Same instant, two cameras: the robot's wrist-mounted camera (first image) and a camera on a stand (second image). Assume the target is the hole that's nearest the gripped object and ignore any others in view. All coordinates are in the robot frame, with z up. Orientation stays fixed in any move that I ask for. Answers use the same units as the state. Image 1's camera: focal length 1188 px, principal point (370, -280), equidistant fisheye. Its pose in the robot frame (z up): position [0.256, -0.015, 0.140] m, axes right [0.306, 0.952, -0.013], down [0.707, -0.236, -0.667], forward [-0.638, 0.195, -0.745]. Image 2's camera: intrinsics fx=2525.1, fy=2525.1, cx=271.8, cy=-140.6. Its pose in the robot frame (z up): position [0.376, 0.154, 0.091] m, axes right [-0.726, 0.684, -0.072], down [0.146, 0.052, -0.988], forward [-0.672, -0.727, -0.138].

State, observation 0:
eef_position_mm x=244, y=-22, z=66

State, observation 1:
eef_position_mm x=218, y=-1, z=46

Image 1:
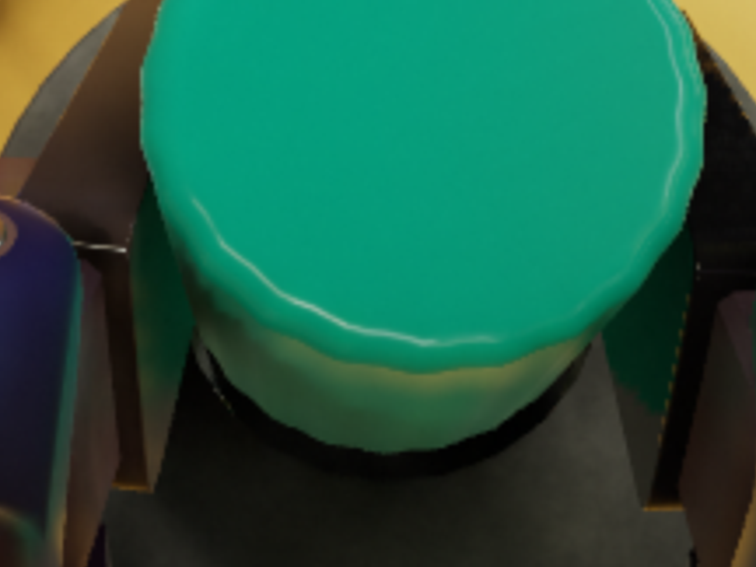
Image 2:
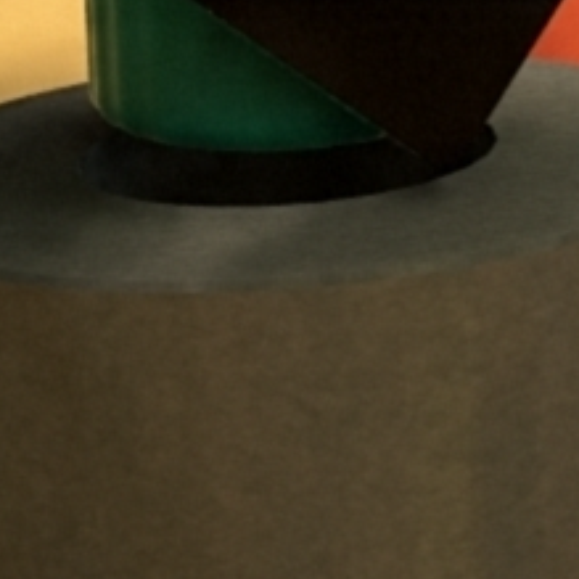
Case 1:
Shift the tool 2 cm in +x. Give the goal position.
x=238, y=-1, z=46
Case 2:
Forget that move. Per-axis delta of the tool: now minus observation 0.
x=-26, y=21, z=-20
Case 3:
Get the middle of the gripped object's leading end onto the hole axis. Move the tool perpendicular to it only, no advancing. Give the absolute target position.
x=218, y=-1, z=46
